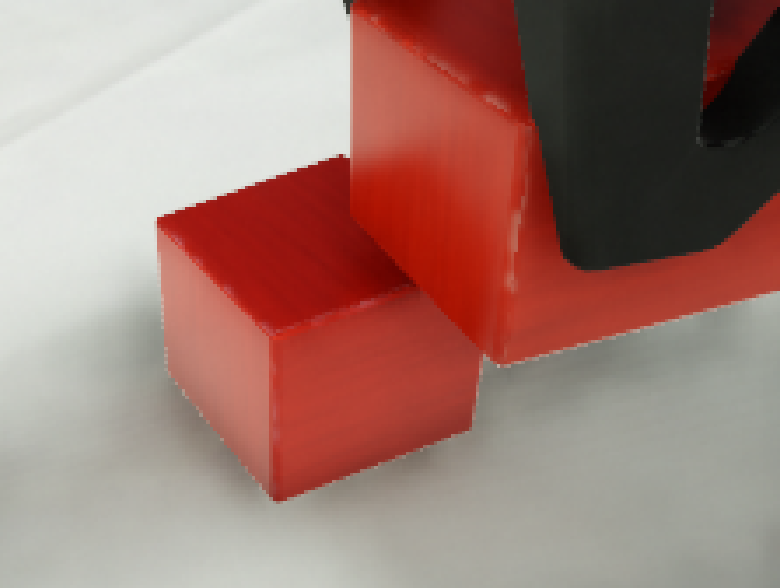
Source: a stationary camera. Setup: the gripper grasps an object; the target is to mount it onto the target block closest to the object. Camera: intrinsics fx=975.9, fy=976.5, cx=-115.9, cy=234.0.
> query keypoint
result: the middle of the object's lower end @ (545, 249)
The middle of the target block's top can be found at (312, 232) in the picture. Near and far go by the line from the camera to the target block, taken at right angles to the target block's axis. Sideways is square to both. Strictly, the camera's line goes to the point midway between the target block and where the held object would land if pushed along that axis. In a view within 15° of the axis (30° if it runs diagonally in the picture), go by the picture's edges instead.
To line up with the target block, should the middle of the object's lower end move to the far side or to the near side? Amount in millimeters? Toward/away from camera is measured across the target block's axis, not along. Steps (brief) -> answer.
Leading end at (545, 249), target block at (312, 232)
Gap along the axis ≈ 3.3 mm
Pushed straight on, it lands at (540, 271)
Its miss has a component of 20.3 px to the near side
Scale that way ≈ 4.62 px/mm
Offset = 20.3 / 4.62 = 4.4 mm
Answer: far side, 4.4 mm
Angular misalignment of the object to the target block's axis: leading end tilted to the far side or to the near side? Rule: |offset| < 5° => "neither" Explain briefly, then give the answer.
Leading end at (545, 249)
10 mm back along its center line: (555, 179)
If it were straight, that would be at (558, 177)
The difference has a component of 1.9 px to the near side
At about 4.78 px/mm, that's 1.9 / 4.78 = 0.4 mm
Its top leans asin(0.4 / 10) = 2° that way, so its leading end points to the far side
Answer: neither
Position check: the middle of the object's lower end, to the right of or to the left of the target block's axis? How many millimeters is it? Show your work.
Leading end at (545, 249), target block at (312, 232)
Gap along the axis ≈ 3.3 mm
Pushed straight on, it lands at (540, 271)
Its miss has a component of 229.9 px right
Scale that way ≈ 8.92 px/mm
Offset = 229.9 / 8.92 = 25.8 mm
Answer: right, 25.8 mm
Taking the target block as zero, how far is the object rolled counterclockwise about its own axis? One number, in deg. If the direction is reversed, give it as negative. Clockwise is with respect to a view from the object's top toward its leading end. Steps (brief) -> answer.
Across its leading end, its midline runs from (412, 285) to (679, 211)
Matched to the target block, that would run from (425, 297) to (662, 201)
So it's rolled about 9° clockwise
Answer: -9
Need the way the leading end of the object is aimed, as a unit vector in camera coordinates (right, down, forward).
[0.26, 0.79, 0.55]
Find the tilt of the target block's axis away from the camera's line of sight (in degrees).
55°
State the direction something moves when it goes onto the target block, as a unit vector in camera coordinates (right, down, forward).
[0.22, 0.81, 0.54]
